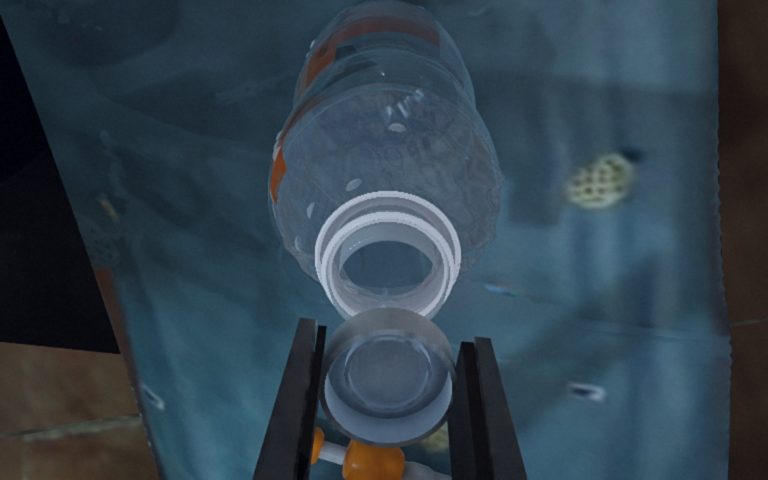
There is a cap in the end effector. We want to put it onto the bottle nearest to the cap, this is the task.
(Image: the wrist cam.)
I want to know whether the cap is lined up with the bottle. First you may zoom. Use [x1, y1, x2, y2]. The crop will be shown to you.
[270, 110, 640, 480]
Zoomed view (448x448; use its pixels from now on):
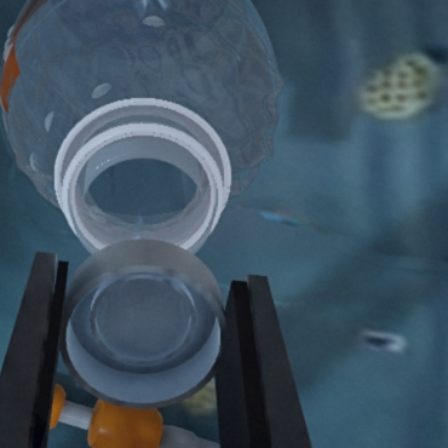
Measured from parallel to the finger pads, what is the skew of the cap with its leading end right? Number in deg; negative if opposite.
0
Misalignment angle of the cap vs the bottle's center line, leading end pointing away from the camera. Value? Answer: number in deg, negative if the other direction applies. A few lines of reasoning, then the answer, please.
Leading end at (142, 307)
10 mm back along its center line: (143, 334)
If it were straight, that would be at (143, 336)
The difference has a component of 2.6 px towards the camera
At about 3.98 px/mm, that's 2.6 / 3.98 = 0.7 mm
Its rear end leans asin(0.7 / 10) = 4° that way, so its leading end points away from the camera
=> +4
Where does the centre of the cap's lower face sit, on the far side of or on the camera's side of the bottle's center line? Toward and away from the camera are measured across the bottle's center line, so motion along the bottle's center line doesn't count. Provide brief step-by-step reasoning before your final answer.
Leading end at (142, 307), bottle at (143, 213)
Gap along the axis ≈ 5.3 mm
Pushed straight on, it lands at (142, 293)
Its miss has a component of 80.5 px away from the camera
Scale that way ≈ 3.97 px/mm
Offset = 80.5 / 3.97 = 20.3 mm
=> Far side
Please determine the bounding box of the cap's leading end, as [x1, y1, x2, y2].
[63, 237, 222, 373]
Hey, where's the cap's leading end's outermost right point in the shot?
(222, 306)
